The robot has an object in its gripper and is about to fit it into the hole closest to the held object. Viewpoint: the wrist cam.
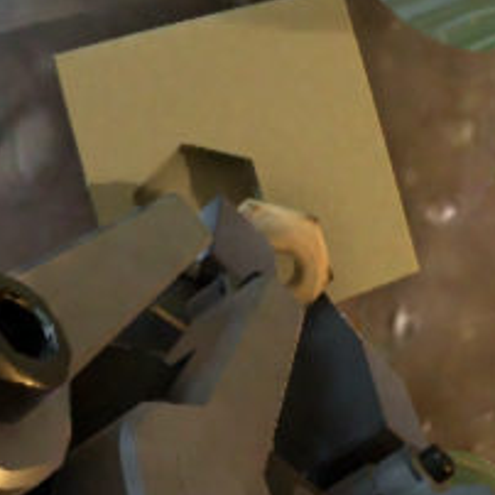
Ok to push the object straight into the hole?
Not yet. Swing the object's rear end 2° to the right and 3° toward the top of the picture, pivoting on its leading end. Shift the object 12.7 mm to the left and 9.8 mm toward the top of the picture. Then push it straight in.

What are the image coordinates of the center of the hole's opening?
(202, 210)

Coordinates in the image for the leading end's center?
(263, 256)

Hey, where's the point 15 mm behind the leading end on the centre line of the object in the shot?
(276, 271)

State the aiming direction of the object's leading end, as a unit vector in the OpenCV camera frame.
[-0.22, 0.04, 0.97]

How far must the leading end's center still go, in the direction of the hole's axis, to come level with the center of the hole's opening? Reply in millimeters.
Unclear when looking along the axis: probably 0 to 14 mm. A side view would settle it.
